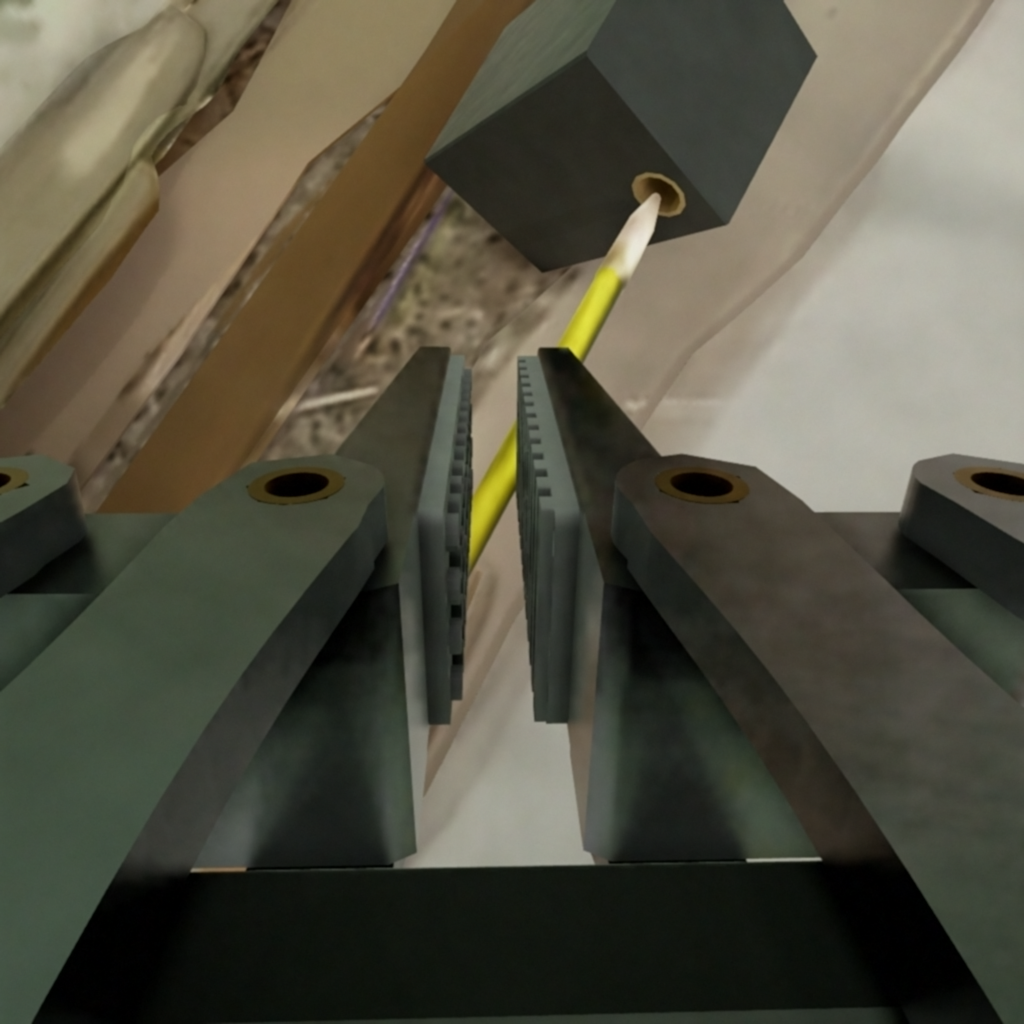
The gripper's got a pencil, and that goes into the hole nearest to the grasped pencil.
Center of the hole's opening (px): (658, 195)
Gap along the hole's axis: 0.8 mm
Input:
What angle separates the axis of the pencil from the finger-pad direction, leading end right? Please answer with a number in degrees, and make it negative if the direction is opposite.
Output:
26.6
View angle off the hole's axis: 55.8°
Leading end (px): (656, 197)
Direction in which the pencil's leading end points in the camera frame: [0.43, -0.82, 0.38]
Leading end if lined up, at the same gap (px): (656, 198)
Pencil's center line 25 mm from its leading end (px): (607, 286)
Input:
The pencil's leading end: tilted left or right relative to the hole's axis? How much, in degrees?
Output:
0.1° left
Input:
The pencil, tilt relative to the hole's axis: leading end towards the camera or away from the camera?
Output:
Away
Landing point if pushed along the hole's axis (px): (657, 194)
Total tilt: 13.9°
